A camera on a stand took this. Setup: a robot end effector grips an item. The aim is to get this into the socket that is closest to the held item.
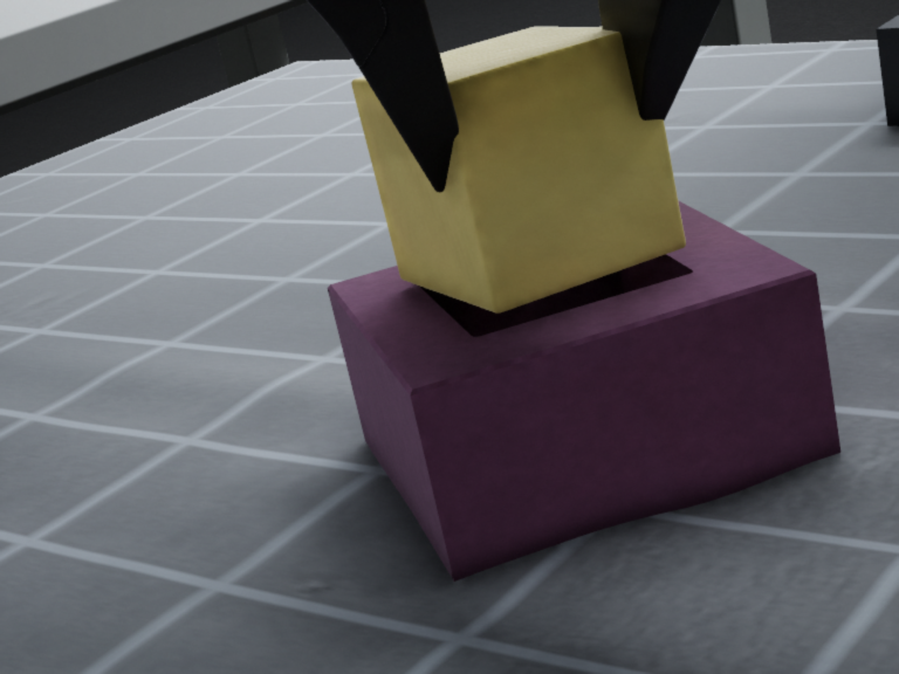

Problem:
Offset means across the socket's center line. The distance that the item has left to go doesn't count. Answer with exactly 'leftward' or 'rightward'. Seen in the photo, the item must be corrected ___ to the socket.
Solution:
rightward

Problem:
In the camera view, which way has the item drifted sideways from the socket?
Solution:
To the left

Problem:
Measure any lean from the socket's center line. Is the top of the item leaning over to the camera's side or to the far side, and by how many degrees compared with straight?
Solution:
To the far side, 2.7 degrees.

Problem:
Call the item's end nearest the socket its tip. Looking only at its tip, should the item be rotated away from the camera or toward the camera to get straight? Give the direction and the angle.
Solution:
Away from the camera, 2.7°
